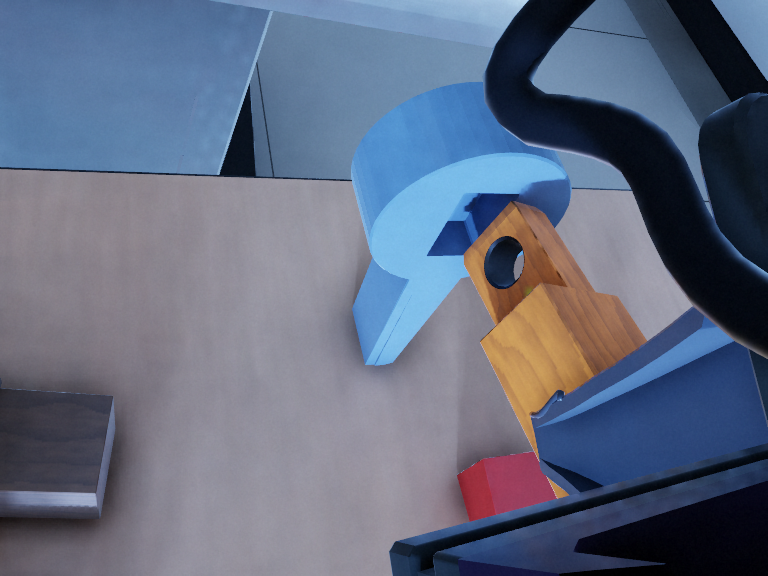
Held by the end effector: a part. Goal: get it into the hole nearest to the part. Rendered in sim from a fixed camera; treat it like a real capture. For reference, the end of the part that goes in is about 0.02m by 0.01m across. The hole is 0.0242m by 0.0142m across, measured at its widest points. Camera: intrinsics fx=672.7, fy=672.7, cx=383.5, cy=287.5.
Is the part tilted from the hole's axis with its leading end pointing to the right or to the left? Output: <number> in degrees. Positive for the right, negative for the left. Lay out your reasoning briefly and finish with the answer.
Leading end at [498, 230]
30 mm back along its center line: [557, 332]
If it were straight, that would be at [541, 343]
The difference has a component of 18.8 px to the right
At about 4.79 px/mm, that's 18.8 / 4.79 = 3.9 mm
Its rear end leans asin(3.9 / 30) = 7° that way, so its leading end points to the left
Final answer: -7
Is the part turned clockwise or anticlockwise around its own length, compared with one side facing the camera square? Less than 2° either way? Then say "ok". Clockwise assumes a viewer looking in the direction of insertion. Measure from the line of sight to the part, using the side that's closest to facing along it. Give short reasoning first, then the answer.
Across its leading end, its midline runs from [474, 257] to [524, 202]
Square to the camera, that would run from [463, 251] to [534, 209]
So it's rolled about 30° anticlockwise
Final answer: anticlockwise
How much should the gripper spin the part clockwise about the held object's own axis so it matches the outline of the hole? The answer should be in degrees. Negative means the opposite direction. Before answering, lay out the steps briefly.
Across its leading end, its midline runs from [474, 257] to [524, 202]
Matched to the hole, that would run from [483, 257] to [514, 201]
So it's rolled about 18° clockwise
Final answer: -18
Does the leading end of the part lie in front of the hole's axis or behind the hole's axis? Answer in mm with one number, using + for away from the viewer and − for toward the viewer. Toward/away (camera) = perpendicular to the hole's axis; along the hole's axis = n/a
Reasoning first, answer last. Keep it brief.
Leading end at [498, 230], hole at [471, 226]
Gap along the axis ≈ 1.9 mm
Pushed straight in, it lands at [496, 224]
Its miss has a component of 6.7 px away from the viewer
Scale that way ≈ 2.2 px/mm
Offset = 6.7 / 2.2 = 3.0 mm
Final answer: +3.0
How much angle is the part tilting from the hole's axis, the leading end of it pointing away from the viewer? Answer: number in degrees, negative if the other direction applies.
+4
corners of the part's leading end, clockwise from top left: [511, 198], [537, 205], [487, 259], [460, 254]
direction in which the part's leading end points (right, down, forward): [-0.32, -0.77, 0.56]
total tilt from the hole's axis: 8°
